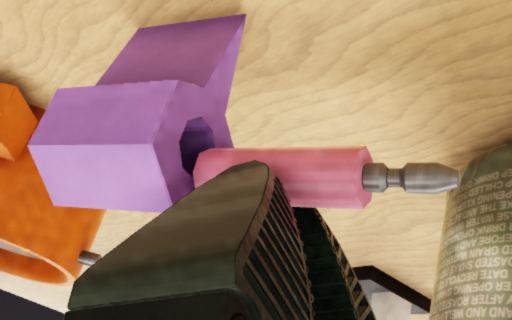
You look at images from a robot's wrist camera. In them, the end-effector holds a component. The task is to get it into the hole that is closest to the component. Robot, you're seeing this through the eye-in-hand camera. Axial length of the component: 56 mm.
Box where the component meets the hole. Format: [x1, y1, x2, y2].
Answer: [90, 10, 400, 320]
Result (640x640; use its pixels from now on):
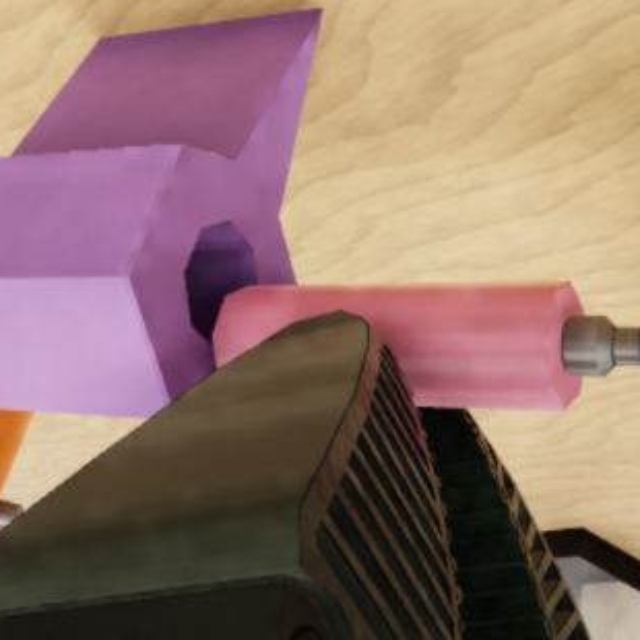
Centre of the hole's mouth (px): (223, 285)
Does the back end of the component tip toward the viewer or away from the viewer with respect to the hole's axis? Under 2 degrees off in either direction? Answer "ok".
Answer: ok
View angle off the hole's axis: 55.6 degrees
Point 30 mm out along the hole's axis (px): (470, 284)
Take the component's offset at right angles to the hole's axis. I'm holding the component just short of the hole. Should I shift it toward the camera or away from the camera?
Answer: I should shift it toward the camera.
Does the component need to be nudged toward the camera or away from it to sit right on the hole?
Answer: Toward it
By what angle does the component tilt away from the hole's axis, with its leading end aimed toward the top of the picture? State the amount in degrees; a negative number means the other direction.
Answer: -0.6
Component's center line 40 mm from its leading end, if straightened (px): (589, 350)
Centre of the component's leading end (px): (243, 342)
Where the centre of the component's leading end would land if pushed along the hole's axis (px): (230, 341)
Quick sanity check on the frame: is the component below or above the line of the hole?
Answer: Below
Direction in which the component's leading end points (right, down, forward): [-0.88, 0.00, 0.48]
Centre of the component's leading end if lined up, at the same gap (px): (236, 285)
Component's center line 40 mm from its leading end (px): (589, 345)
